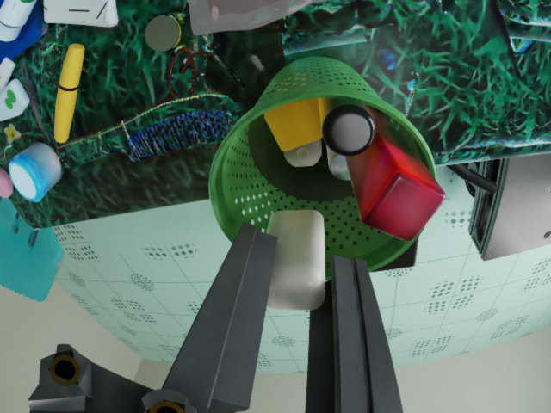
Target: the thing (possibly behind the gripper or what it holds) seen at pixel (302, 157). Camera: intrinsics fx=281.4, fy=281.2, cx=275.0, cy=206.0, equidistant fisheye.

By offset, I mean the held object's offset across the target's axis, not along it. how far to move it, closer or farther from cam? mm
closer, 8.0 mm
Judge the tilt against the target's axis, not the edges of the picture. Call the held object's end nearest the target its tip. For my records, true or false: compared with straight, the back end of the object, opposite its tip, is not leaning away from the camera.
True
